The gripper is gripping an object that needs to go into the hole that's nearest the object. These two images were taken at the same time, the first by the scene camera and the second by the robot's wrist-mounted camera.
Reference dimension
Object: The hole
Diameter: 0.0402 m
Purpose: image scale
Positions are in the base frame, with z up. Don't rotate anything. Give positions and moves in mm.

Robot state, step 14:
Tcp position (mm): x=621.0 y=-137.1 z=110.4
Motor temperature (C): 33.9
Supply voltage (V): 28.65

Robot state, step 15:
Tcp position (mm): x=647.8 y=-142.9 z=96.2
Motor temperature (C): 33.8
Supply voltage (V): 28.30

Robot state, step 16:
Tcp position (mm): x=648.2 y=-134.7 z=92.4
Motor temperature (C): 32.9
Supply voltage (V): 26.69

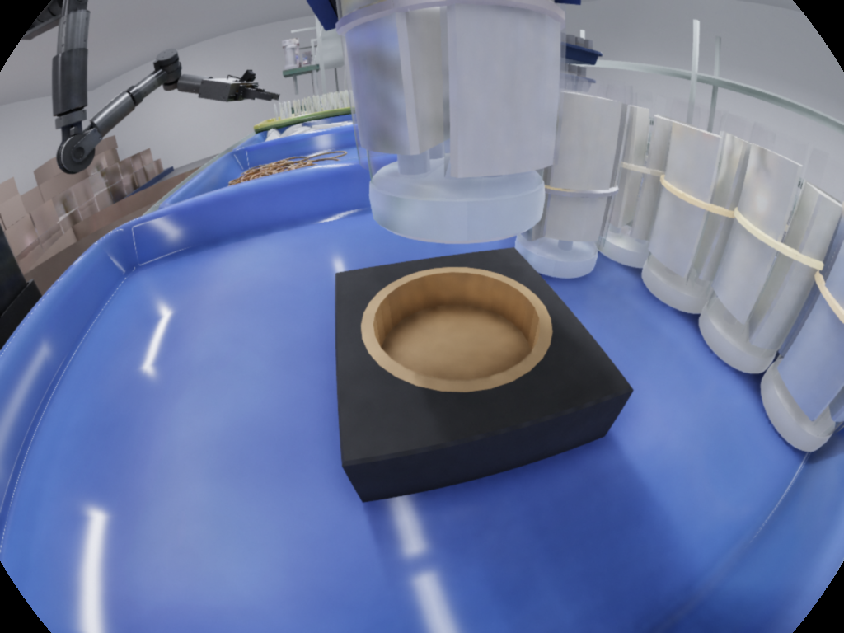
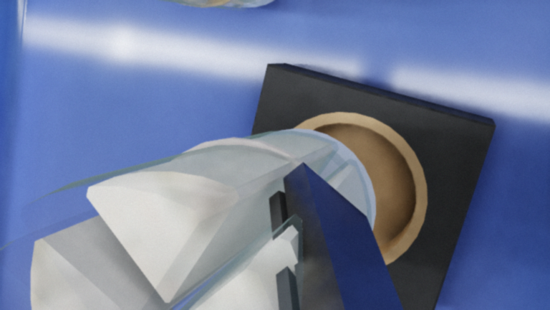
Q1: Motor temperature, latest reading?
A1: 32.9 C
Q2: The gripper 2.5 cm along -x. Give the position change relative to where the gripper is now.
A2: x=-25.0 y=0.0 z=0.0
